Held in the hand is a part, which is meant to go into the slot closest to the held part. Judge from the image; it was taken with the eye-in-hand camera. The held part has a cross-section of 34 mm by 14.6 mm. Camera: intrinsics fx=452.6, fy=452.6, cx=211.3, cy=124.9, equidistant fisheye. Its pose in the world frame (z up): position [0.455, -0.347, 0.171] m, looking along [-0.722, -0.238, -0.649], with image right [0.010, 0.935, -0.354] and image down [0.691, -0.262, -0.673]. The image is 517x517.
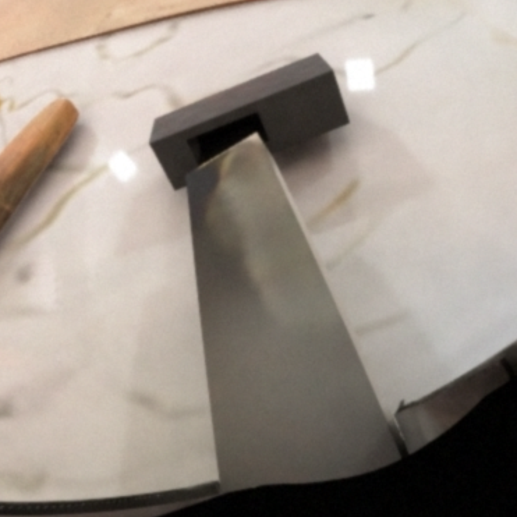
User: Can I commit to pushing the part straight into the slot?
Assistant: No. Tilt the part's tail end 5° left, pivoting on its leading end. Turn it 9° clockwise, as seen from its tail end. Then push it straight in.
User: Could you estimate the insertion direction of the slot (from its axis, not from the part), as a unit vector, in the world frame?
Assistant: [-0.94, -0.13, -0.31]
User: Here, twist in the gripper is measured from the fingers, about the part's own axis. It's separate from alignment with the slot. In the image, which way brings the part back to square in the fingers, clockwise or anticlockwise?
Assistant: clockwise
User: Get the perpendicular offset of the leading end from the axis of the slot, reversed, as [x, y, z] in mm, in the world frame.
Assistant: [-0.1, 0.5, 0.1]
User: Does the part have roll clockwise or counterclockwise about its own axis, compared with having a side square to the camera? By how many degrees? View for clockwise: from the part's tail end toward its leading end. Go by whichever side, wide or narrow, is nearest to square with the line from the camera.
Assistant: Counterclockwise, 17°
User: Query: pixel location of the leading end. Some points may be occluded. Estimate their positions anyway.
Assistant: (229, 166)
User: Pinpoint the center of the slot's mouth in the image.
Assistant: (227, 140)
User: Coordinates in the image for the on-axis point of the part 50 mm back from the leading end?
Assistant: (250, 239)
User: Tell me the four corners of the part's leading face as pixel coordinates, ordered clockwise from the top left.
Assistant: (185, 174), (256, 131), (273, 158), (204, 199)
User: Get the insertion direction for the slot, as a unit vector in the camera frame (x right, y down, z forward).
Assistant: [-0.02, -0.40, 0.91]
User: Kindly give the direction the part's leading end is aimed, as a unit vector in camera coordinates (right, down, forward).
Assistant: [-0.10, -0.38, 0.92]
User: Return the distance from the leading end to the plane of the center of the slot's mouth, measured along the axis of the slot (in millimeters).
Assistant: 23.9 mm
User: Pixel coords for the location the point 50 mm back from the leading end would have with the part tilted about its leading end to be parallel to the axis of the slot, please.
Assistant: (237, 242)
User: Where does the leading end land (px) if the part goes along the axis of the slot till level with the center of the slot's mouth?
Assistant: (226, 141)
